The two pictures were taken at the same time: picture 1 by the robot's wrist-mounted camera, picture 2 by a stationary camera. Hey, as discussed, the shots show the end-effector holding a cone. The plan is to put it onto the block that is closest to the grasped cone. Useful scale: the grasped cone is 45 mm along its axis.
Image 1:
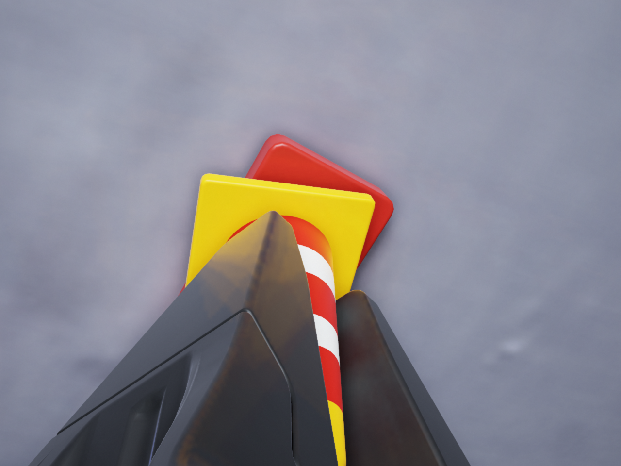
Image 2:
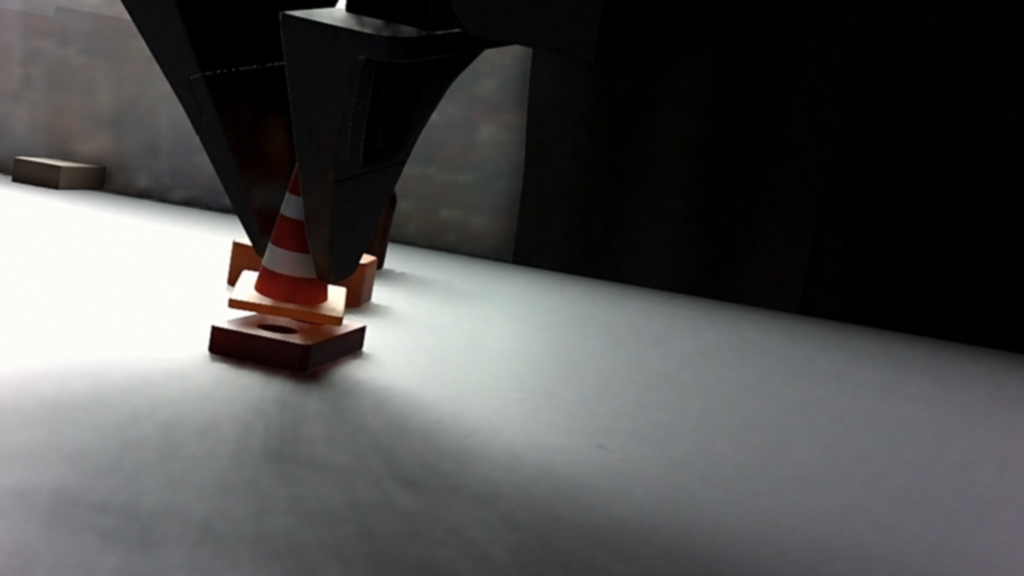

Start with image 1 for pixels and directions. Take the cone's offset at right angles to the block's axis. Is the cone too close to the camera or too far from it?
Too close

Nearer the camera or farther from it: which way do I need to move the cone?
Farther from it.

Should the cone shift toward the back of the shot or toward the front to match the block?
Toward the back

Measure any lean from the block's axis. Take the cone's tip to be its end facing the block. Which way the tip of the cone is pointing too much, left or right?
It points too much to the right.

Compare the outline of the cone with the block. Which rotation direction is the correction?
Clockwise

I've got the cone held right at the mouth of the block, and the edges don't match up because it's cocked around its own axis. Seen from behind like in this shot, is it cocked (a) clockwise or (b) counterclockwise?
b

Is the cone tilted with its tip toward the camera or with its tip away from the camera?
It's tilted 7° with its tip toward the camera.
